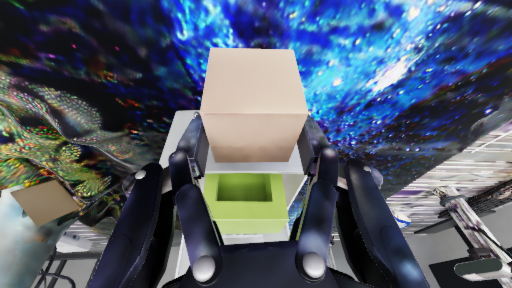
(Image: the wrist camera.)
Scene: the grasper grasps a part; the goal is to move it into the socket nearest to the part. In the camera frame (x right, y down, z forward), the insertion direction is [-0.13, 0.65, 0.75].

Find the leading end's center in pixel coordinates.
(251, 132)

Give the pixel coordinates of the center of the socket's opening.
(244, 175)

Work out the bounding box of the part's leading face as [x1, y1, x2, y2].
[214, 106, 288, 163]

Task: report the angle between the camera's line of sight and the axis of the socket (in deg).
31

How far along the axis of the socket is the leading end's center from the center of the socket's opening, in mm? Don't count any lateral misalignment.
72.6 mm

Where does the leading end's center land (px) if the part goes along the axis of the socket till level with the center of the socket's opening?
(244, 175)

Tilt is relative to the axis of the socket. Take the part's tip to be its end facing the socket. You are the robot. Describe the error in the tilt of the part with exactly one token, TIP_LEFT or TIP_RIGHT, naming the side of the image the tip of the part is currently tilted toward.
TIP_RIGHT

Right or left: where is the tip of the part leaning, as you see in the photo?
right

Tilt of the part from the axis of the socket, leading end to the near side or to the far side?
Far side

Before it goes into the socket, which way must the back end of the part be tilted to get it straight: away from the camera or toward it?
The back end must be tilted 9° away from the camera.

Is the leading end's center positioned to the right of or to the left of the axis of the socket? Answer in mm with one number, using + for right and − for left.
-0.3

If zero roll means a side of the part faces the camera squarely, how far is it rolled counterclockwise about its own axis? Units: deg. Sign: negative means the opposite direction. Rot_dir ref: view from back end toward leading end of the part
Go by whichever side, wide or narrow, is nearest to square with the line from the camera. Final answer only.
3

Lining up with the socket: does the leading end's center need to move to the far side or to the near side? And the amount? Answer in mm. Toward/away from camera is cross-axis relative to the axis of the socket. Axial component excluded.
0.4 mm to the near side

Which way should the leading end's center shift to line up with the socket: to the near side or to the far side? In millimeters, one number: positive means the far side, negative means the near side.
-0.4
